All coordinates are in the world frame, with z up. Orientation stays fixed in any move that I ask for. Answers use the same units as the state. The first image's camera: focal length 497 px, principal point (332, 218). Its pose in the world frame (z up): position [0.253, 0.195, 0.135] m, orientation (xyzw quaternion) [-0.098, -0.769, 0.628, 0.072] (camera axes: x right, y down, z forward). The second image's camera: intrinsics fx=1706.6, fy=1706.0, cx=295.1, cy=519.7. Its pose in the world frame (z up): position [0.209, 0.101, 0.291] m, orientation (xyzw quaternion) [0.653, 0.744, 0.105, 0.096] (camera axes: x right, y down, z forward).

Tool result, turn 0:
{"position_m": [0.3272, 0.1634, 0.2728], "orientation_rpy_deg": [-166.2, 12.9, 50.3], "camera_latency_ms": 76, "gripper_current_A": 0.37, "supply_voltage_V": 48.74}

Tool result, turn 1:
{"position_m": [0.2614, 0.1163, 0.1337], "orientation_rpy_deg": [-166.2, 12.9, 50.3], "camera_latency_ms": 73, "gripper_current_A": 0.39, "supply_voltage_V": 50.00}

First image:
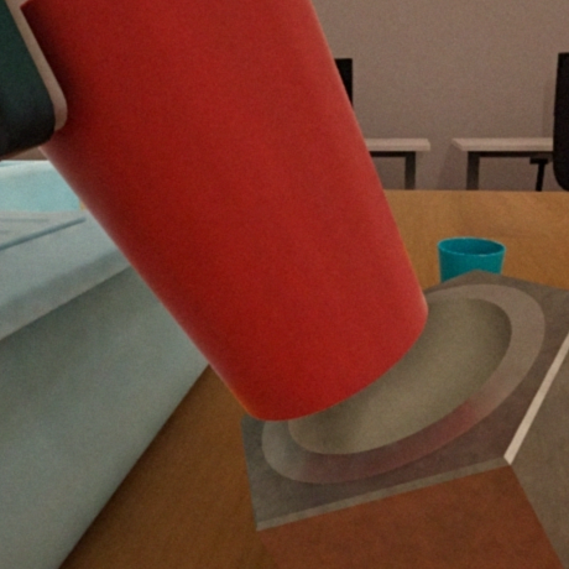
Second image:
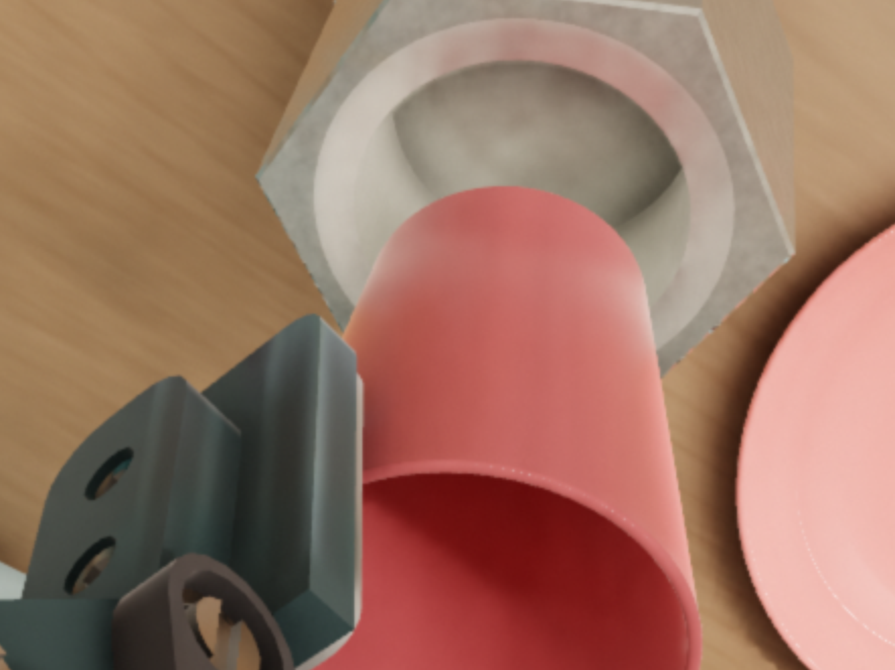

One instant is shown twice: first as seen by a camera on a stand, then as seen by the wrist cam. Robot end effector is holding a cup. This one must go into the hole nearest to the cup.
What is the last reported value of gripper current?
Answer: 0.39 A

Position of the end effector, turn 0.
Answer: [0.3272, 0.1634, 0.2728]

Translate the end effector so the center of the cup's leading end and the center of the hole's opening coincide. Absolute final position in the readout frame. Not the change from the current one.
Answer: [0.2518, 0.1166, 0.1298]
